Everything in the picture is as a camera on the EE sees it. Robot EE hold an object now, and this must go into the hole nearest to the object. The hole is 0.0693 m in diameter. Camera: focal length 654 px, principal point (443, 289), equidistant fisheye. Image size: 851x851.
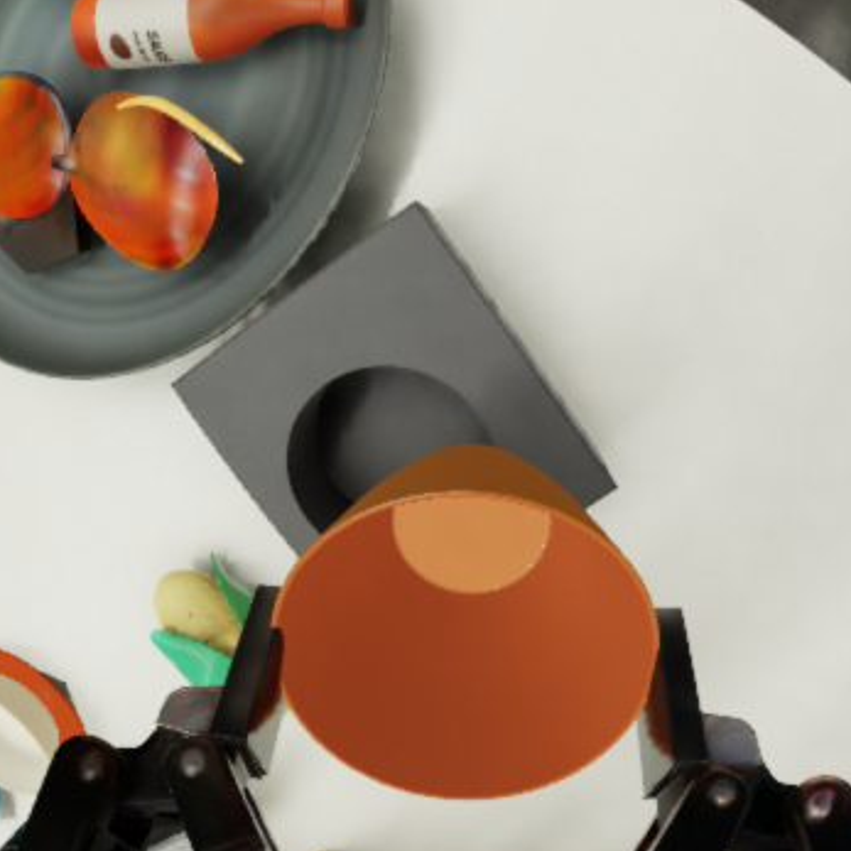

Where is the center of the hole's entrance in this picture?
(389, 470)
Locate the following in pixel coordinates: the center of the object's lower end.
(471, 522)
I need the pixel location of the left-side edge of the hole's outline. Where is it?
(287, 445)
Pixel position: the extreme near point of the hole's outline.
(410, 368)
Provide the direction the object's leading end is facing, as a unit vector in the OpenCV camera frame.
[0.06, -0.04, 1.00]
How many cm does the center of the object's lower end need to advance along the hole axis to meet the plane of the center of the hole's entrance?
1.21 cm
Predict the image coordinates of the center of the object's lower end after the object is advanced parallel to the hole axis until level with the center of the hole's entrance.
(472, 507)
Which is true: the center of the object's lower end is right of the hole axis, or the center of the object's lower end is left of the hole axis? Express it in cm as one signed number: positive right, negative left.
2.87
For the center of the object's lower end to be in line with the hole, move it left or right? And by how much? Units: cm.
2.87 cm left
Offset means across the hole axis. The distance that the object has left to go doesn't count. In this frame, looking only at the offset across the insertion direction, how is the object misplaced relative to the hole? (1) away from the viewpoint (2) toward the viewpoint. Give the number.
1
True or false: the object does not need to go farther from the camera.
True
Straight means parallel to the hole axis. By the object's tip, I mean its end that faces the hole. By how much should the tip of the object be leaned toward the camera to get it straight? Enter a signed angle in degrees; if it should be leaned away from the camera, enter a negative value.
2°
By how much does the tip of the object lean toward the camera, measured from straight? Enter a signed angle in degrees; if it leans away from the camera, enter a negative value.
-2°
